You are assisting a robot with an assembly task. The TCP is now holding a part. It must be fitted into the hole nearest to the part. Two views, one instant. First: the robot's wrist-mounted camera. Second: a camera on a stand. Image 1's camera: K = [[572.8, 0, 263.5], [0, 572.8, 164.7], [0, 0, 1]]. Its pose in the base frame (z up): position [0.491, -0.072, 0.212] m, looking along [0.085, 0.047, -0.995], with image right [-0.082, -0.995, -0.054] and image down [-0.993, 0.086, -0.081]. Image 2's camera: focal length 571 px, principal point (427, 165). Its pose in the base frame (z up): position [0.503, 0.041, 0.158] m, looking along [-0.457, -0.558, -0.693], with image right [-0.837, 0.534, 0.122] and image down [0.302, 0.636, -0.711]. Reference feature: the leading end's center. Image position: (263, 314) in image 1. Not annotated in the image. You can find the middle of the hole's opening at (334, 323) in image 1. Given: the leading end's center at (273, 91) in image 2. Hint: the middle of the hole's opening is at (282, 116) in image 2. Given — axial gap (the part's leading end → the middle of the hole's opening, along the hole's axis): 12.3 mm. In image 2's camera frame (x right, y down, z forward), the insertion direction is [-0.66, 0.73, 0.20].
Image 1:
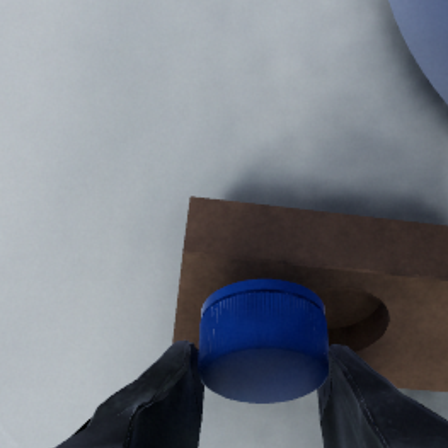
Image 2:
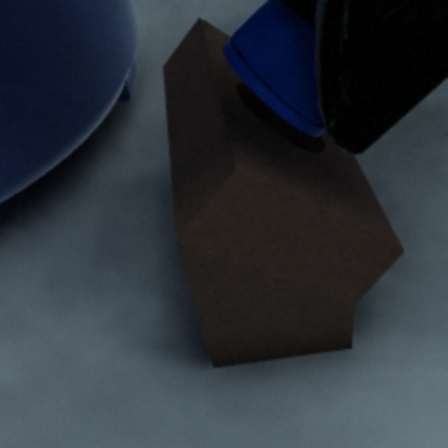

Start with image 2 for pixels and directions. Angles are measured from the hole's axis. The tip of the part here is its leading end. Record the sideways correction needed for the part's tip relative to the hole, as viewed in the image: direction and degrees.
Right, 6°

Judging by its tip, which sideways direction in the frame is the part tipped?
Left

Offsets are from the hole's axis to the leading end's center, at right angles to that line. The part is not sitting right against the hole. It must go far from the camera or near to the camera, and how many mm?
Far from the camera, by 27.9 mm.

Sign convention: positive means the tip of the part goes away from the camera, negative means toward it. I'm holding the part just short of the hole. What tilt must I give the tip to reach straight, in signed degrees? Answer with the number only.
4
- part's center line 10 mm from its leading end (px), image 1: (263, 353)
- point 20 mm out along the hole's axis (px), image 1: (343, 390)
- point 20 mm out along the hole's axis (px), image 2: (326, 63)
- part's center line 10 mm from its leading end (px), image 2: (303, 60)
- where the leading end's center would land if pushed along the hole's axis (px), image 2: (242, 130)
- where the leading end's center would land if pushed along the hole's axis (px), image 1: (262, 274)
